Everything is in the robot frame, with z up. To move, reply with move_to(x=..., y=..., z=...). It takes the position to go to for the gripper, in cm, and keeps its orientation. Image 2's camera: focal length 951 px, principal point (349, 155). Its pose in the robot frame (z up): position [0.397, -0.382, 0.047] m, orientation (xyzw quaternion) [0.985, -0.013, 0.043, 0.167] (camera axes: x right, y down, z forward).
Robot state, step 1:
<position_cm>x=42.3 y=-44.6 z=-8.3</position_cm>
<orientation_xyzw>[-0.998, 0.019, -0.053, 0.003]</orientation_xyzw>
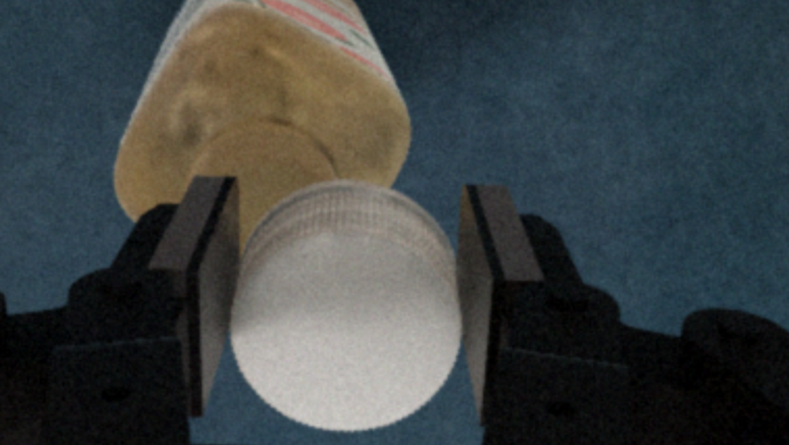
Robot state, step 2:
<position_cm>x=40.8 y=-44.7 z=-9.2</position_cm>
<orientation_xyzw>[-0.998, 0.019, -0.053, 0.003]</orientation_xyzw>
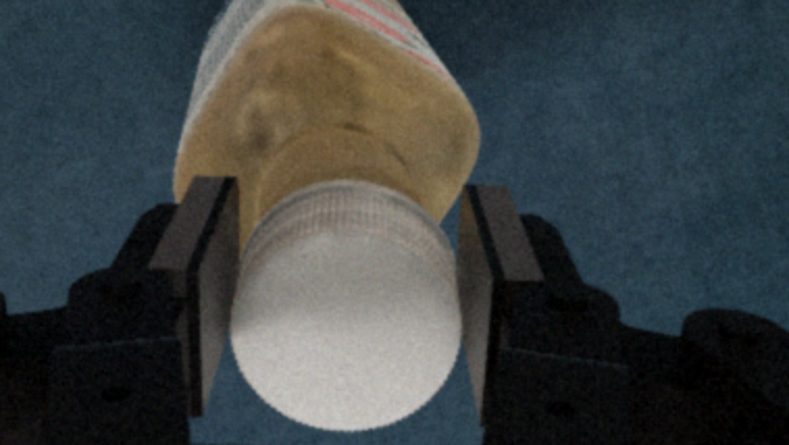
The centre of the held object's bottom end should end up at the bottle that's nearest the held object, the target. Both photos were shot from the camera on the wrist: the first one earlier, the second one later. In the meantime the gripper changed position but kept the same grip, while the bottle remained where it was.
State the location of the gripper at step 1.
x=42.3 y=-44.6 z=-8.3

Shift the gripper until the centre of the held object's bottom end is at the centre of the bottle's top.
move_to(x=40.8, y=-44.4, z=-9.9)
